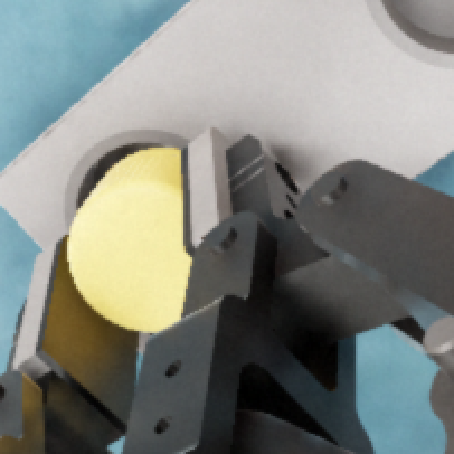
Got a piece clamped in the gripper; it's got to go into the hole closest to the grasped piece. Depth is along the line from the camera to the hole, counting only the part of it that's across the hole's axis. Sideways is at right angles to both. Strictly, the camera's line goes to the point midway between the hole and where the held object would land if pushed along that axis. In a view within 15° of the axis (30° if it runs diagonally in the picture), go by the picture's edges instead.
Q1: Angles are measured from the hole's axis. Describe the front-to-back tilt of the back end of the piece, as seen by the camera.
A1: Leaning toward the camera
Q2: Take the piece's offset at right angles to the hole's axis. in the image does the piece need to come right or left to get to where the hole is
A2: left
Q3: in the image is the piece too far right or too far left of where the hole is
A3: too far right
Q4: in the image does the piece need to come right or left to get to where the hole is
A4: left
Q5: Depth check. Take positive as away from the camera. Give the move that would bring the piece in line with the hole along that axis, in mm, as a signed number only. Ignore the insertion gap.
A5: +2.0
